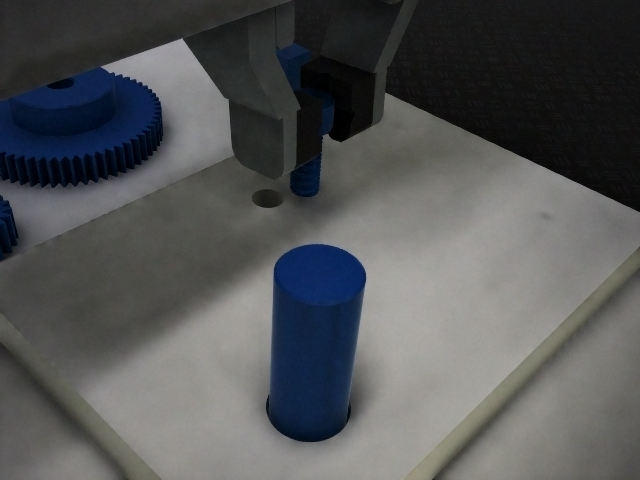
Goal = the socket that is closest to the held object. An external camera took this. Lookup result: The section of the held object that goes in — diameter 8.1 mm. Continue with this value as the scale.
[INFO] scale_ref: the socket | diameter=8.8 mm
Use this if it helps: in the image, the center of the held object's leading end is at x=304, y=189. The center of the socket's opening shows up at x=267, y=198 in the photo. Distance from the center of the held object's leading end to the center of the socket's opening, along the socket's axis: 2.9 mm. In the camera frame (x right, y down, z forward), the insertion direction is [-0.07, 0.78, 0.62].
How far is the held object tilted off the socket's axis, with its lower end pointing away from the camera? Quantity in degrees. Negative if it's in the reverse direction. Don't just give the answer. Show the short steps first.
Lower end at x=304, y=189
10 mm back along its center line: x=306, y=158
If it were straight, that would be at x=306, y=158
The difference has a component of 0.3 px farther from the camera
At about 1.97 px/mm, that's 0.3 / 1.97 = 0.2 mm
Its top leans asin(0.2 / 10) = 1° that way, so its lower end points closer to the camera
Answer: -1
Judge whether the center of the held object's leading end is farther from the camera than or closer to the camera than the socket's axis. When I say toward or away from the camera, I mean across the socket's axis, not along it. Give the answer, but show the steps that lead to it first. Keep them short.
Lower end at x=304, y=189, socket at x=267, y=198
Gap along the axis ≈ 2.9 mm
Pushed straight in, it lands at x=303, y=197
Its miss has a component of 2.1 px farther from the camera
Scale that way ≈ 2.05 px/mm
Offset = 2.1 / 2.05 = 1.0 mm
Answer: farther
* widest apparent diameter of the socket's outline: 32 px
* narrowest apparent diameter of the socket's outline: 18 px
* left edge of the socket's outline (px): x=251, y=197
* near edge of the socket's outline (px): x=267, y=207
